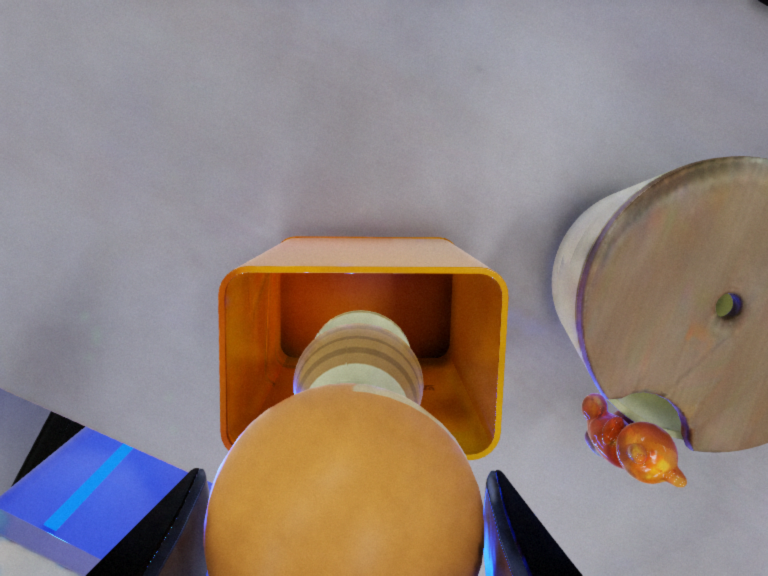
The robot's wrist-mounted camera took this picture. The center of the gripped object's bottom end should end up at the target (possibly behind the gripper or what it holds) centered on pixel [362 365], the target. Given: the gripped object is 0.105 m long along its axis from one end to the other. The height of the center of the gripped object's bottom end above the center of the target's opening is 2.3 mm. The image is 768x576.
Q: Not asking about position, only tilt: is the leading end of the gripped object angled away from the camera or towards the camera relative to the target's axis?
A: Towards

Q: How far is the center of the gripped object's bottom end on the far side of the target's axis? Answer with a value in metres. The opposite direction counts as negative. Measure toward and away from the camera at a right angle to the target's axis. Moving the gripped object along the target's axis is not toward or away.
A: -0.0025

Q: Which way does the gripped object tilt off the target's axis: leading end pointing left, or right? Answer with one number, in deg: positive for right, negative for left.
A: 0.3

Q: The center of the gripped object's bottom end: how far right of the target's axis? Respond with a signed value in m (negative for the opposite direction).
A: -0.0005

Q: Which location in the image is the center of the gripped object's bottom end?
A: [360, 359]

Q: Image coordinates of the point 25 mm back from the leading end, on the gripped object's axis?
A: [358, 391]

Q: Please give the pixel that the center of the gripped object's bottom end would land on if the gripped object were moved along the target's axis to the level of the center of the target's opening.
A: [361, 357]

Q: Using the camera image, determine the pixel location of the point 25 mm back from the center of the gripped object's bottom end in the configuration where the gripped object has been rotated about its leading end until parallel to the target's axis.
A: [358, 386]
